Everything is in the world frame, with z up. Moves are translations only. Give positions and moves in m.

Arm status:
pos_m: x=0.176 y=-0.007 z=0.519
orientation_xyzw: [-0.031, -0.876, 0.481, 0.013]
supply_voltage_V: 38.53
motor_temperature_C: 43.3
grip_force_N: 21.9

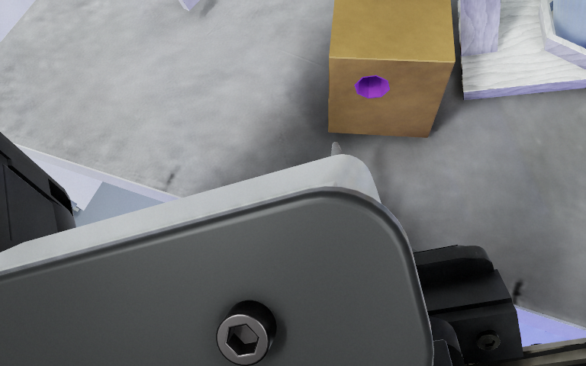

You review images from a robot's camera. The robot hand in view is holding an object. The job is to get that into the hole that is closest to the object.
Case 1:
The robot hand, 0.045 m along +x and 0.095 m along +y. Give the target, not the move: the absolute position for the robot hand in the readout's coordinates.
x=0.221 y=0.088 z=0.519
